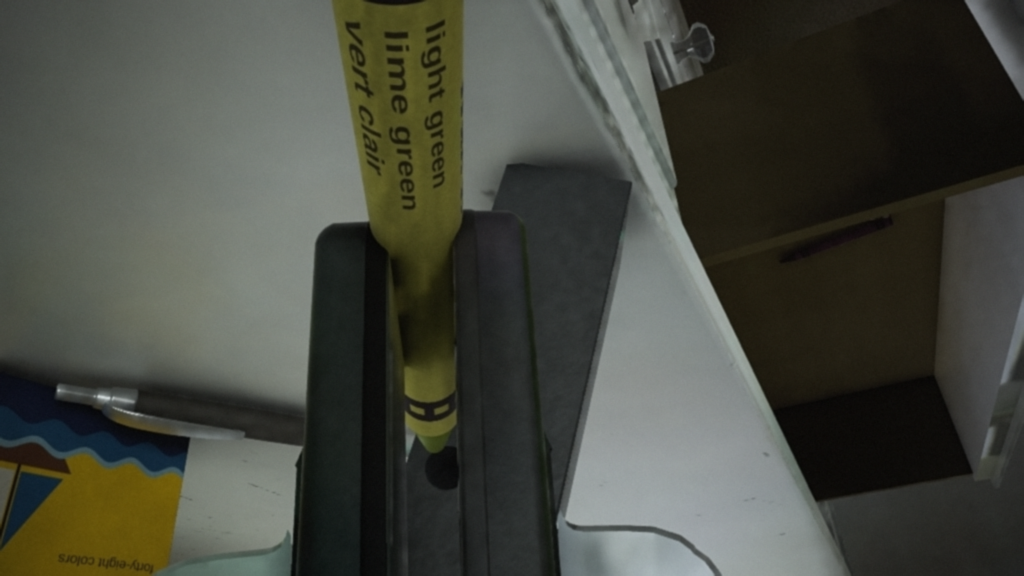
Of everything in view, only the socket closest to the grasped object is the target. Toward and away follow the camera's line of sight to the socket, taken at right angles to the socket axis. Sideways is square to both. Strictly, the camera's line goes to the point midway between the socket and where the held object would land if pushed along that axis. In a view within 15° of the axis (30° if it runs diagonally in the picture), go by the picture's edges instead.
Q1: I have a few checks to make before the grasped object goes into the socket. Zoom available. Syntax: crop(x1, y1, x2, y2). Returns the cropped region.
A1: crop(270, 306, 540, 576)
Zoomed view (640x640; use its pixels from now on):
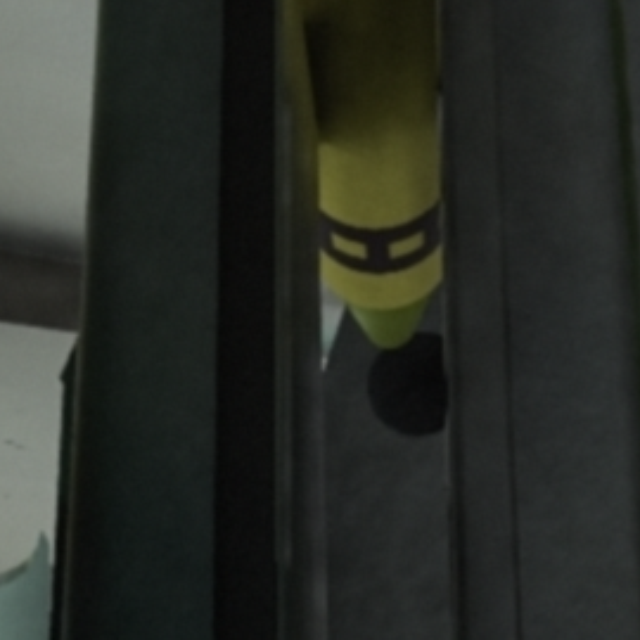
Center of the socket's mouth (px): (420, 383)
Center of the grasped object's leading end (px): (390, 327)
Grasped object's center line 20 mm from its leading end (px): (380, 195)
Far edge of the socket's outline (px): (401, 336)
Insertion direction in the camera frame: [0.05, 0.51, 0.86]
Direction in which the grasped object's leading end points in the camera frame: [-0.06, 0.53, 0.85]
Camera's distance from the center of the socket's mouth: 13.5 cm
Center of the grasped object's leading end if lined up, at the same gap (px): (378, 276)
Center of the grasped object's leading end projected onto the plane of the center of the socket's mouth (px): (431, 428)
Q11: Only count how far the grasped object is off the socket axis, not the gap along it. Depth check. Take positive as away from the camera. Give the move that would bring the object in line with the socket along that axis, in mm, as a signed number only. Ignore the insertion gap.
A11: +4
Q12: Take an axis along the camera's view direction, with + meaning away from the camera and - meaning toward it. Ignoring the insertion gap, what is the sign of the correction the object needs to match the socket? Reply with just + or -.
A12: +
